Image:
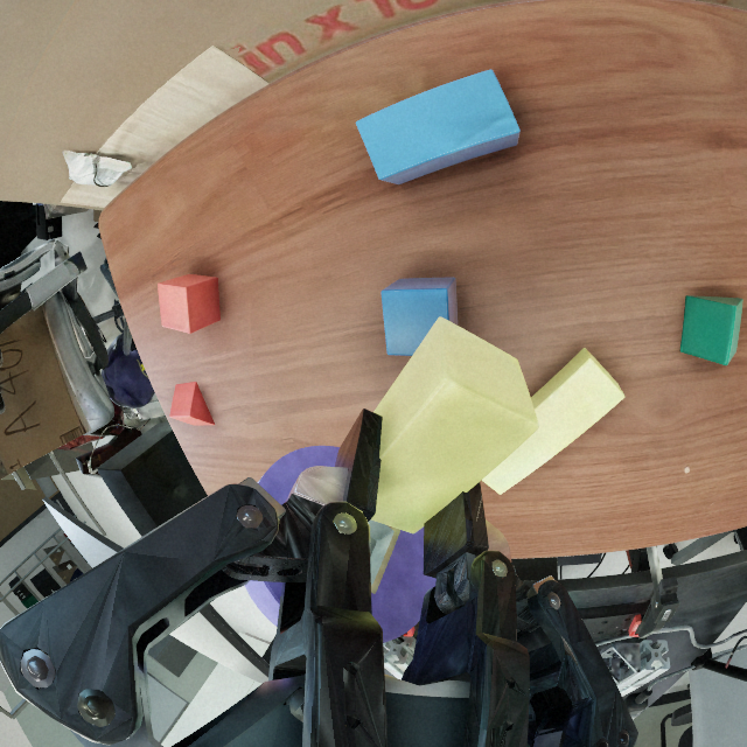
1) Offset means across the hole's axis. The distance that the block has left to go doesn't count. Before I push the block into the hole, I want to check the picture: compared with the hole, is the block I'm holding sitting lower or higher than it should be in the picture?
higher
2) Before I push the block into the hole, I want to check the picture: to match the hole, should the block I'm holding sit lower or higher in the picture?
lower
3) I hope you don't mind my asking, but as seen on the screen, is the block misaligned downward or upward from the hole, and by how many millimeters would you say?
Upward, 9.8 mm
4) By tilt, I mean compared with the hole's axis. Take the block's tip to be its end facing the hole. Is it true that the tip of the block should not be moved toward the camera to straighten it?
No
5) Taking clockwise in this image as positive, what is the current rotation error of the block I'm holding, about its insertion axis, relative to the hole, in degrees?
-16°
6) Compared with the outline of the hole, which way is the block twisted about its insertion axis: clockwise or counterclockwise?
It's twisted counterclockwise.
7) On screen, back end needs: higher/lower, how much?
Lower, 5°
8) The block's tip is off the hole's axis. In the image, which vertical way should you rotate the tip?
Up
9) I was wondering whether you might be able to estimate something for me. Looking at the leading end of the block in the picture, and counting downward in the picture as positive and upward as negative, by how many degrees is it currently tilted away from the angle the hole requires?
+5°
